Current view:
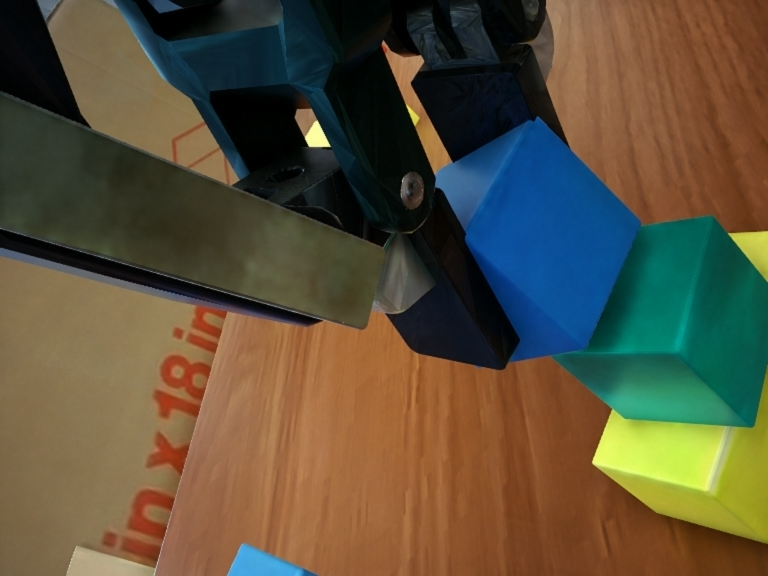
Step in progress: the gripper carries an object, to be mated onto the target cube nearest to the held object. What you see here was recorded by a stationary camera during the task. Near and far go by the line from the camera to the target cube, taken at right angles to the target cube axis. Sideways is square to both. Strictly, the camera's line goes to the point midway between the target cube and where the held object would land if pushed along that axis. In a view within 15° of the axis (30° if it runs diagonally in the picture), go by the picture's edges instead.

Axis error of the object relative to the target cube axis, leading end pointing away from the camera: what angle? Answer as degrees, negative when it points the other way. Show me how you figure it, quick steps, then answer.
Leading end at (557, 299)
20 mm back along its center line: (483, 230)
If it were straight, that would be at (491, 239)
The difference has a component of 14.9 px further from the camera
At about 3.13 px/mm, that's 14.9 / 3.13 = 4.8 mm
Its top leans asin(4.8 / 20) = 14° that way, so its leading end points nearer to the camera
Final answer: -14
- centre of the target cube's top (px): (625, 285)
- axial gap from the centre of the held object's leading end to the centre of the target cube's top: 9.2 mm
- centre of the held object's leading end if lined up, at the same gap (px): (599, 259)
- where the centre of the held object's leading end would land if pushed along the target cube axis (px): (584, 323)
